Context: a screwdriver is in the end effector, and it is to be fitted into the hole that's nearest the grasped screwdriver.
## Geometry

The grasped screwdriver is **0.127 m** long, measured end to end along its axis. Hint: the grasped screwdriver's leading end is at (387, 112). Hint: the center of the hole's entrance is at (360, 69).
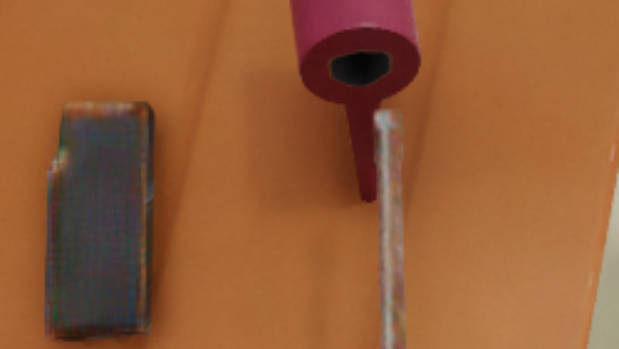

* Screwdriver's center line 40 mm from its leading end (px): (393, 319)
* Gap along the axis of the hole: 0.007 m
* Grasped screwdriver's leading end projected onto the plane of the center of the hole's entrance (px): (382, 77)
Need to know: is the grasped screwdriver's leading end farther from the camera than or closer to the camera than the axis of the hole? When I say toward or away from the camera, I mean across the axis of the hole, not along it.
Farther
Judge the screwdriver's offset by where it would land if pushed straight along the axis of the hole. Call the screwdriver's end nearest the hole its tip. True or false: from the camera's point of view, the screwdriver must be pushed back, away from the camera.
False
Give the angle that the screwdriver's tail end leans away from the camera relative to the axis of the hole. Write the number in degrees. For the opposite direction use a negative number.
-9
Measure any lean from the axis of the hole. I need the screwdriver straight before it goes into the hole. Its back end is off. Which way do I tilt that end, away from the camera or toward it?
Away from the camera.
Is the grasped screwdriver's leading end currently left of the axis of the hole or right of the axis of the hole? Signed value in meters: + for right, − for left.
0.004
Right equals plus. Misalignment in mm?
4 mm
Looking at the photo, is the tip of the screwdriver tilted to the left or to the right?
To the right.
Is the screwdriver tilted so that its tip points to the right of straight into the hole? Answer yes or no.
yes
